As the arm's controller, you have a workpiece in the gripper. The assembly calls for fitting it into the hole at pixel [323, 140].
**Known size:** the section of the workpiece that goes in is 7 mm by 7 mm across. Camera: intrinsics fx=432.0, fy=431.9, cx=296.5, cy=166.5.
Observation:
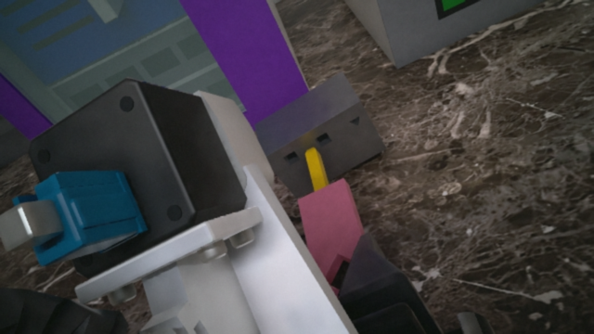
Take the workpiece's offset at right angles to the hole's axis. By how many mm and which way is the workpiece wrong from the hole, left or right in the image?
8.5 mm left
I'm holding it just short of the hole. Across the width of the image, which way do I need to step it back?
To the right.
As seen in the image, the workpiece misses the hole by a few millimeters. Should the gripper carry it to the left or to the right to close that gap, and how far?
To the right, 8.5 mm
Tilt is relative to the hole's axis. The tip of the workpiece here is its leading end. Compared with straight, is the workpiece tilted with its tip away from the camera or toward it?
It's tilted with its tip toward the camera.
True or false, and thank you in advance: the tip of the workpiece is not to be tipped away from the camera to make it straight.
False
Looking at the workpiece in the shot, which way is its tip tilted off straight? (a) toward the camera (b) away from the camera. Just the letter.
a
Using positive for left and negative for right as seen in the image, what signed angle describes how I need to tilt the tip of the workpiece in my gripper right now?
4°
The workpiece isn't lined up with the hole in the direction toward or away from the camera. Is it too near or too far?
Too far
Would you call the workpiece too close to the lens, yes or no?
No
